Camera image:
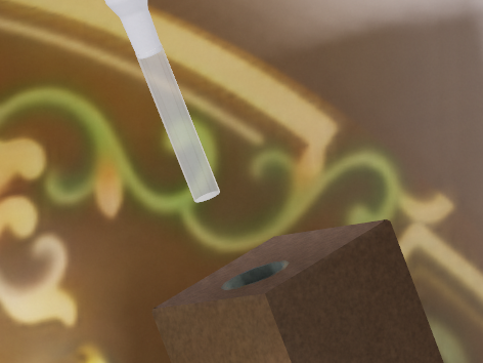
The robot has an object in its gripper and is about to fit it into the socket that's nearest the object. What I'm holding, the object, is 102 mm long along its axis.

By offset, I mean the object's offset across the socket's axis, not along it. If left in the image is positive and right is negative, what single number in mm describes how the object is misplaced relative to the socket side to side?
+2.8 mm

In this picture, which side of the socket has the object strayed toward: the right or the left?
It has strayed toward the left.

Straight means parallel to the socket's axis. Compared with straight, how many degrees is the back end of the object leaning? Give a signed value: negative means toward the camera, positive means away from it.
-2°

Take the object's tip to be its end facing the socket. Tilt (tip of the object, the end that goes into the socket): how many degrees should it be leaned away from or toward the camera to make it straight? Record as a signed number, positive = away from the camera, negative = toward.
-2°

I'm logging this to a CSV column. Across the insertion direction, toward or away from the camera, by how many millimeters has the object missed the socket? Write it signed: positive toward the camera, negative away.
-8.8
